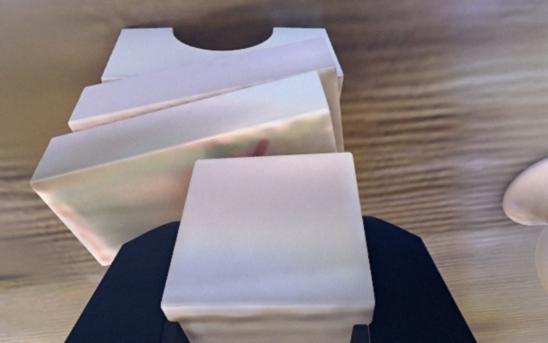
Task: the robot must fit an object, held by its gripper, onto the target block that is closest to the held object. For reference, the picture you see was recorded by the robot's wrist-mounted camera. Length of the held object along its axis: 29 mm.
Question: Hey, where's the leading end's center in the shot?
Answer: [278, 205]
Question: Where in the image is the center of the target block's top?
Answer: [199, 200]
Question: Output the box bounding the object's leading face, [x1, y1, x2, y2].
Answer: [193, 150, 352, 248]
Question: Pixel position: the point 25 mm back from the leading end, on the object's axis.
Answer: [274, 325]
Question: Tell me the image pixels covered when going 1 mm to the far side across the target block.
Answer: 3.4
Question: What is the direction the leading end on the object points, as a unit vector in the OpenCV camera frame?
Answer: [0.03, -0.70, 0.71]
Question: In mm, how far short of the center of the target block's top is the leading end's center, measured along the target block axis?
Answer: 4 mm
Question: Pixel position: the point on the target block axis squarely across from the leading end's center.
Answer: [198, 214]
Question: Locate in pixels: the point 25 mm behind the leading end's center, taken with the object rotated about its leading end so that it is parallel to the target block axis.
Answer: [292, 321]
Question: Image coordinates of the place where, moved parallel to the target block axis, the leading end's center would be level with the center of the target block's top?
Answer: [276, 191]
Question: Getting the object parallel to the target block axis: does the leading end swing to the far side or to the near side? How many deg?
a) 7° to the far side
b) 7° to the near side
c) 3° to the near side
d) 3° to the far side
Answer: d
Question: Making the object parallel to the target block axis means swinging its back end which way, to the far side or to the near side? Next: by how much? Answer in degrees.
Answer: near side, 3°
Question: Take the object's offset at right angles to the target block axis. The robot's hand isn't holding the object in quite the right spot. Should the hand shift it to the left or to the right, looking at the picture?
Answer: It should shift it to the left.
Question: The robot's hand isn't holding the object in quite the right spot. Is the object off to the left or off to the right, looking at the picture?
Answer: It's off to the right.
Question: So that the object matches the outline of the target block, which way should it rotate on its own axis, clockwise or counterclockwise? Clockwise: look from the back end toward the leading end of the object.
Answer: counterclockwise
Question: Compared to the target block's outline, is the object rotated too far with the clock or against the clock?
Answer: with
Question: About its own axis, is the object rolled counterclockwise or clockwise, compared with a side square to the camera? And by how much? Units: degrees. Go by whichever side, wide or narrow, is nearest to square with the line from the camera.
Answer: counterclockwise, 6°
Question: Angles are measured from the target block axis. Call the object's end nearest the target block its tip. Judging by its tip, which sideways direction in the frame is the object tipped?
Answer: Right
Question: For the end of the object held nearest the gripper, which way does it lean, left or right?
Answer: left
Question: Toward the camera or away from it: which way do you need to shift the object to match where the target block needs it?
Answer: Away
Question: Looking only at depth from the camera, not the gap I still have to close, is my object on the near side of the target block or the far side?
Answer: It's on the near side.
